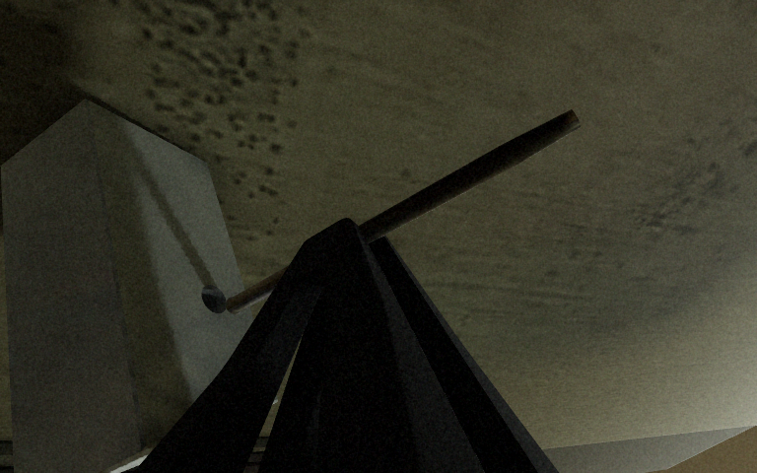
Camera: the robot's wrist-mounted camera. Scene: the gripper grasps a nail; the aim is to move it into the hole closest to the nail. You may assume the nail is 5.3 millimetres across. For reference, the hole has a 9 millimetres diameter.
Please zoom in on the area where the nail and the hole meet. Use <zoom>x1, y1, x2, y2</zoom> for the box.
<zoom>170, 220, 340, 390</zoom>
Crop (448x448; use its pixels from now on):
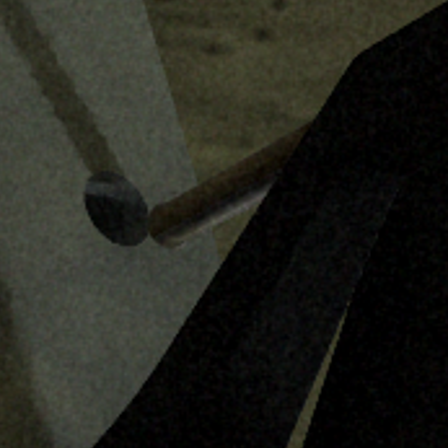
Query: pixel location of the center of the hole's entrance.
x=118, y=208
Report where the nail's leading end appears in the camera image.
x=163, y=228
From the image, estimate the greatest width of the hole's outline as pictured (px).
83
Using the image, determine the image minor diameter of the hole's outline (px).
55
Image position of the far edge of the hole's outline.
x=142, y=195
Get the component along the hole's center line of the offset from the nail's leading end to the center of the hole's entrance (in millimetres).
3
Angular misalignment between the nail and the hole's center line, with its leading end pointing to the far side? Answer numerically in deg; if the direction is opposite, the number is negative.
+14
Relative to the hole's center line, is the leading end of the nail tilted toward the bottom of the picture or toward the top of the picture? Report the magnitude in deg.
0°
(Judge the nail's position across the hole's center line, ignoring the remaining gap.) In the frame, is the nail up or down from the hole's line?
It's down from the line in the frame.
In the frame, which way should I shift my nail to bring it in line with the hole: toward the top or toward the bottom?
top
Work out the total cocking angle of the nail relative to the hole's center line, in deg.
14
